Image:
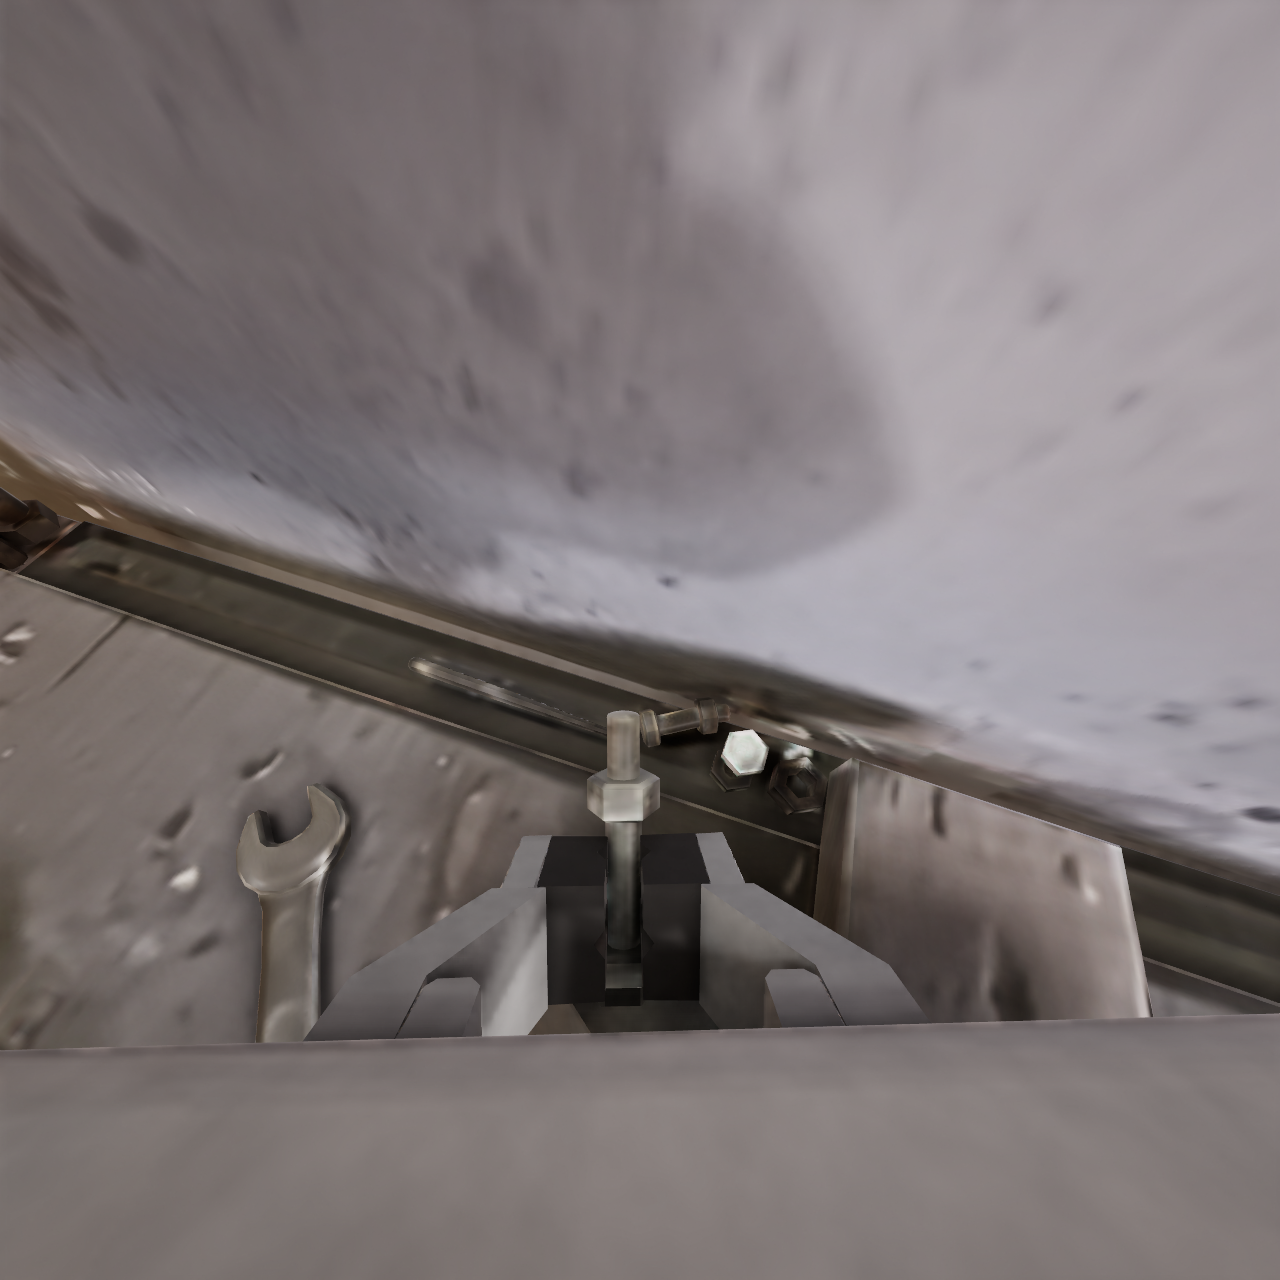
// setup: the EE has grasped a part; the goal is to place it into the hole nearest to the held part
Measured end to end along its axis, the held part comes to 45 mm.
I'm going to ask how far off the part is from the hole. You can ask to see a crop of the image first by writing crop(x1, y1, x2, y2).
crop(400, 690, 750, 1040)
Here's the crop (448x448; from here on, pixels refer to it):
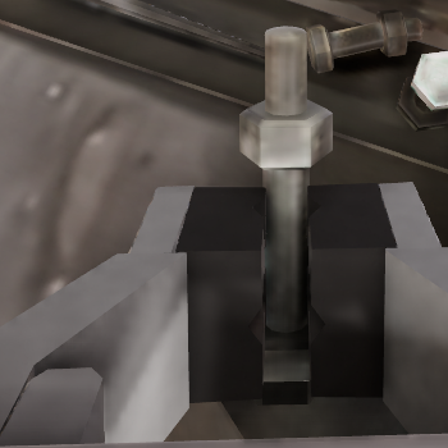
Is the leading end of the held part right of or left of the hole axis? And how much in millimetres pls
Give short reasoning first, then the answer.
Leading end at x=286, y=355, hole at x=284, y=373
Gap along the axis ≈ 2.6 mm
Pushed straight in, it lands at x=286, y=374
Its miss has a component of 2.3 px right
Scale that way ≈ 7.36 px/mm
Offset = 2.3 / 7.36 = 0.3 mm
Answer: 0.3 mm right
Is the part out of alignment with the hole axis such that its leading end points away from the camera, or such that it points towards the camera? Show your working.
Leading end at x=286, y=355
30 mm back along its center line: x=286, y=137
If it were straight, that would be at x=286, y=132
The difference has a component of 4.0 px towards the camera
At about 2.18 px/mm, that's 4.0 / 2.18 = 1.8 mm
Its tail end leans asin(1.8 / 30) = 3° that way, so its leading end points away from the camera
Answer: Away
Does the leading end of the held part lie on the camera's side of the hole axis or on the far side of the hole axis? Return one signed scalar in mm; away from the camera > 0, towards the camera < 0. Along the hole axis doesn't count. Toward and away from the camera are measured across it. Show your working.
Leading end at x=286, y=355, hole at x=284, y=373
Gap along the axis ≈ 2.6 mm
Pushed straight in, it lands at x=286, y=374
Its miss has a component of 1.2 px towards the camera
Scale that way ≈ 5.09 px/mm
Offset = 1.2 / 5.09 = 0.2 mm
Answer: -0.2
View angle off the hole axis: 56°
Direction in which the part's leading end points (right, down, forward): [0.00, 1.00, 0.03]
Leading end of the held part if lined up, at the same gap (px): x=284, y=354
